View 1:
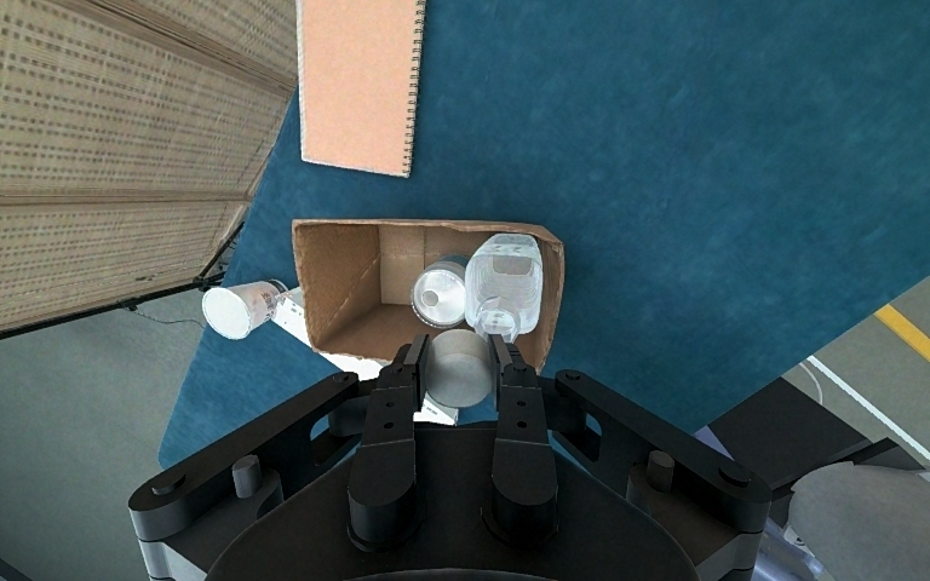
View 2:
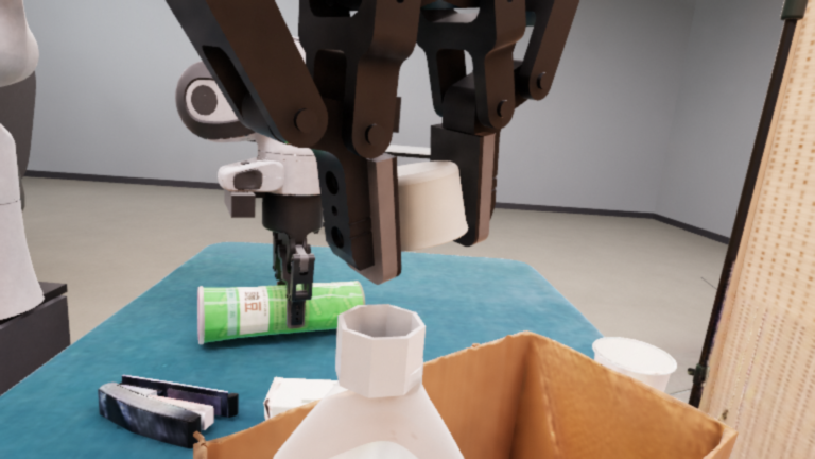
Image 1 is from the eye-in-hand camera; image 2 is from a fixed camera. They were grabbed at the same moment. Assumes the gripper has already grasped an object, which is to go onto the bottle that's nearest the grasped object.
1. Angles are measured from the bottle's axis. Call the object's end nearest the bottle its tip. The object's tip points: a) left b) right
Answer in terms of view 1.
a
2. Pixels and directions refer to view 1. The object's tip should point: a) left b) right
b
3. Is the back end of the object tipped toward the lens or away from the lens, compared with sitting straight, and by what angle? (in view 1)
Away from the lens, 4°
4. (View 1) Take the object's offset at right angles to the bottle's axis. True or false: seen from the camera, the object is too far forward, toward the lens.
False
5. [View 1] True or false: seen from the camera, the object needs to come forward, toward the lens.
True
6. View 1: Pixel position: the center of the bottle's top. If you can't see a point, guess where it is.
(496, 328)
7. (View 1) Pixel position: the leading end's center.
(459, 355)
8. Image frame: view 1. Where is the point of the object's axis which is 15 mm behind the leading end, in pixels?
(458, 375)
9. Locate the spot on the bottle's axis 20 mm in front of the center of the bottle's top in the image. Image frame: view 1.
(492, 345)
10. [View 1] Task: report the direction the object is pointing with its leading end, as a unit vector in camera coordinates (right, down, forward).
[-0.01, -0.43, 0.90]
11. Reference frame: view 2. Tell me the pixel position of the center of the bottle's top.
(381, 320)
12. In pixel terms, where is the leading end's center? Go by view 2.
(417, 235)
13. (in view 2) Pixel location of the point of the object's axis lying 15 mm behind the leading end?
(410, 189)
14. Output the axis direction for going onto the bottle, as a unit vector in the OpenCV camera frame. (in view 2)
[-0.08, 0.97, 0.22]
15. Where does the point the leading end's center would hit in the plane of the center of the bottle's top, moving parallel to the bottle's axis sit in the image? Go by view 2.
(411, 303)
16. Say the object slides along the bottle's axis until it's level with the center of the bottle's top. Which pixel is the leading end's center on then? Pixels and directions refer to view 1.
(467, 335)
